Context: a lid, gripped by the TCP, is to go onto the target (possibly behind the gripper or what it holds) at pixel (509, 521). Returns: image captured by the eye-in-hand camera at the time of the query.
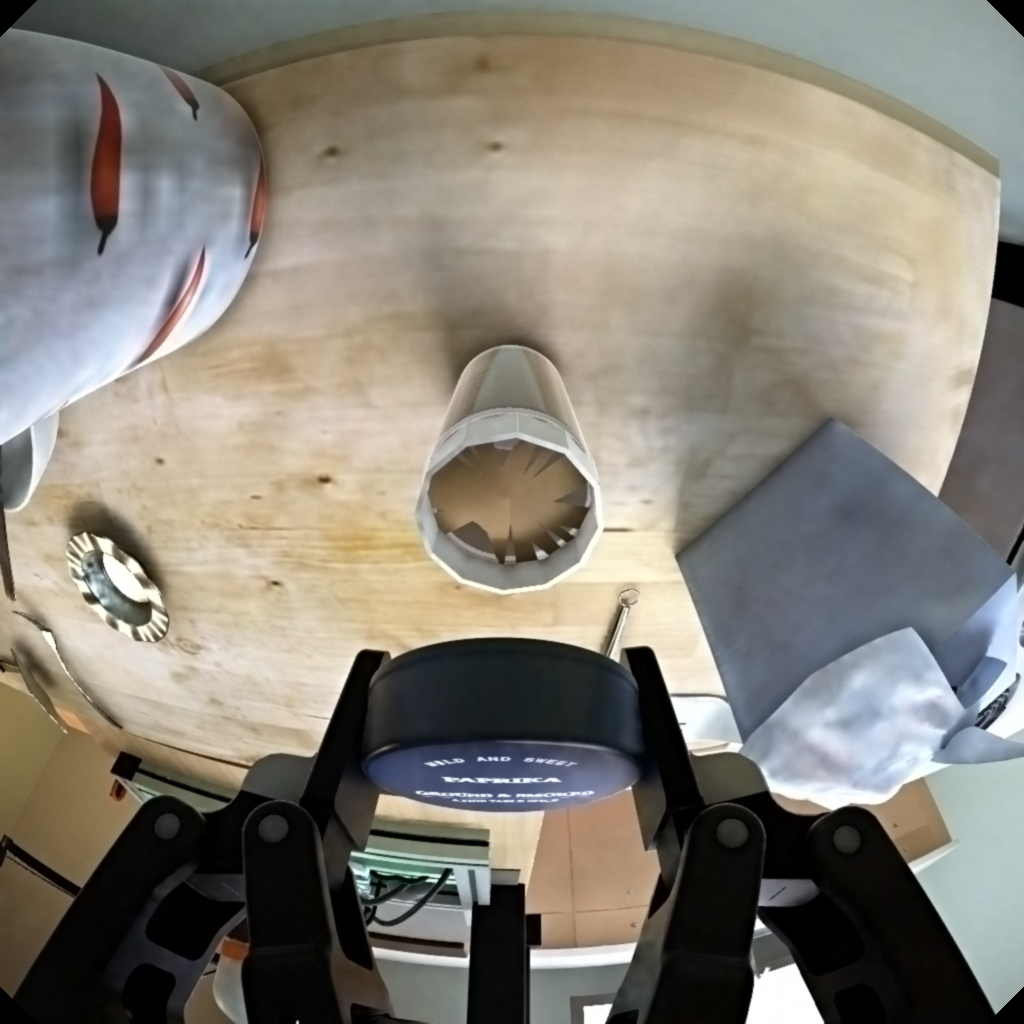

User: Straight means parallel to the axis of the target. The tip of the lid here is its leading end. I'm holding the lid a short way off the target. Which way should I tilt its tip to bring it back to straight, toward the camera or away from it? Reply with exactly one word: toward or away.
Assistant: away
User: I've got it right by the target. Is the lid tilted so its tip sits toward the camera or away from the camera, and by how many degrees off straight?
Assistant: Tip toward the camera, 11°
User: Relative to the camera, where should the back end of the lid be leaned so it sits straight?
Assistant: Toward the camera
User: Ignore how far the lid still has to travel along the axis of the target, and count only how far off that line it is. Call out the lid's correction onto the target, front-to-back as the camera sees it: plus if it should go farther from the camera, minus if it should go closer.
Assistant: -16.1 mm
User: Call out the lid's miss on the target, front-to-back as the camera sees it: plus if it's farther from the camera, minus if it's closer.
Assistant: +16.1 mm
